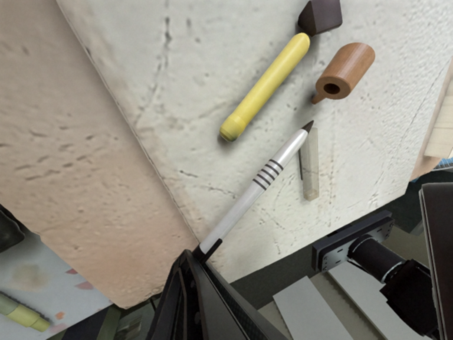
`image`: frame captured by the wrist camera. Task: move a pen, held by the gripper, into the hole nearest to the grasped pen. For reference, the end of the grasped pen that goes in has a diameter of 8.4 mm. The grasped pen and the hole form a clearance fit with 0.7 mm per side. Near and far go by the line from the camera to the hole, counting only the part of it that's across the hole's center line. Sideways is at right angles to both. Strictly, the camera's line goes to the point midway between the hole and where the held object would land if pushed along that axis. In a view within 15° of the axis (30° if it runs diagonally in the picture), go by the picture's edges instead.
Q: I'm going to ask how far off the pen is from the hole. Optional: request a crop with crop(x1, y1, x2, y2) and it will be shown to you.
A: crop(260, 50, 390, 180)
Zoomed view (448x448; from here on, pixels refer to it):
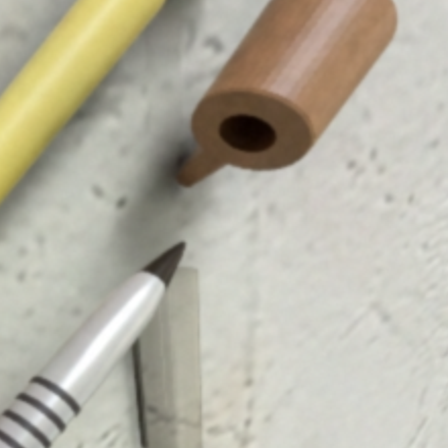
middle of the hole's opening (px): [246, 134]
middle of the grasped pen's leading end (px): [184, 242]
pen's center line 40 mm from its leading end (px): [43, 409]
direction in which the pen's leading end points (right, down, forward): [0.65, -0.76, 0.00]
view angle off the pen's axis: 56 degrees
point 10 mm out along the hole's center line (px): [210, 183]
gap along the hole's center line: 22.5 mm
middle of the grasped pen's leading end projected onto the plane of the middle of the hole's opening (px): [266, 128]
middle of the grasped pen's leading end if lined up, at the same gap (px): [168, 243]
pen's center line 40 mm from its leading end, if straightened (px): [53, 422]
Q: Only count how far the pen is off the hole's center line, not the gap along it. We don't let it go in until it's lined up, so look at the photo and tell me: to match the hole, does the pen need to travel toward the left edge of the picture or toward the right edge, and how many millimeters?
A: Toward the left edge, 2.2 mm
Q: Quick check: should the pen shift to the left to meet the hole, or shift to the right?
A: It should shift to the left.
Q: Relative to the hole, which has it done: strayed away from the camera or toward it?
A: toward
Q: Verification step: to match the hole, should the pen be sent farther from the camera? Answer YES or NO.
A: YES
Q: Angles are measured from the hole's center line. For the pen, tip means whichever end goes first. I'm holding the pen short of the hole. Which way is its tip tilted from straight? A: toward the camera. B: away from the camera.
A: B
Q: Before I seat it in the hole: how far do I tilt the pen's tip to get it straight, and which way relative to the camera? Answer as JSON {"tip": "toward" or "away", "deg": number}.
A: {"tip": "toward", "deg": 11}
